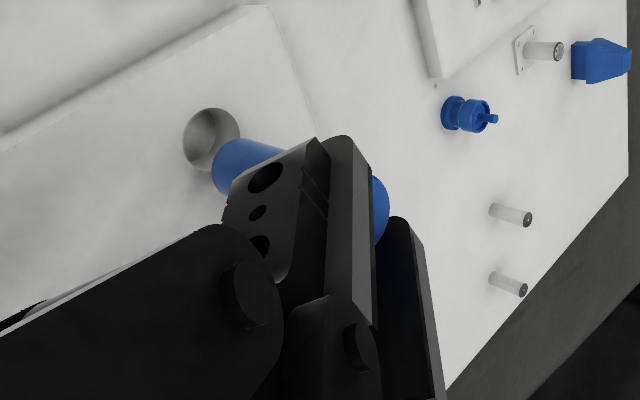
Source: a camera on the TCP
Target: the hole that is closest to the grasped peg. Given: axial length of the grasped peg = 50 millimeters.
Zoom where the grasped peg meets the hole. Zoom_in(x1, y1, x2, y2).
zoom_in(130, 50, 310, 230)
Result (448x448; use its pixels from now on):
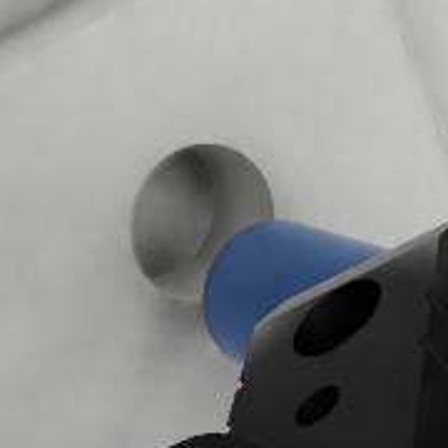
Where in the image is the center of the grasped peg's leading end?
(273, 296)
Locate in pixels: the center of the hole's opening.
(205, 224)
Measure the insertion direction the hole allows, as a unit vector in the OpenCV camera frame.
[-0.63, -0.24, 0.74]
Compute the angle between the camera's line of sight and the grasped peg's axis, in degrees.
27
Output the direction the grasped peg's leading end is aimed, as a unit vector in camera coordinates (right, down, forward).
[-0.54, -0.22, 0.81]
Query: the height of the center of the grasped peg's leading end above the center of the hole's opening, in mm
9.8
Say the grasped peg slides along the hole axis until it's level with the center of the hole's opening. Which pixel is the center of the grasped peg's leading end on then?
(227, 278)
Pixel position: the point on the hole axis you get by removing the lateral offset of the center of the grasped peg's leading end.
(251, 239)
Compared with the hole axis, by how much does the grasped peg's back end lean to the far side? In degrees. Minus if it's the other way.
-6
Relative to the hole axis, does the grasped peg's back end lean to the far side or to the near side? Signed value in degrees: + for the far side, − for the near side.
-6
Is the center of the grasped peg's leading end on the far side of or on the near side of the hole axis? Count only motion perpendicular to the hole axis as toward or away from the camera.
Far side
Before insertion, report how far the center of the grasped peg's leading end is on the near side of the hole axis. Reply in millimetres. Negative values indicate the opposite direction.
-4.7
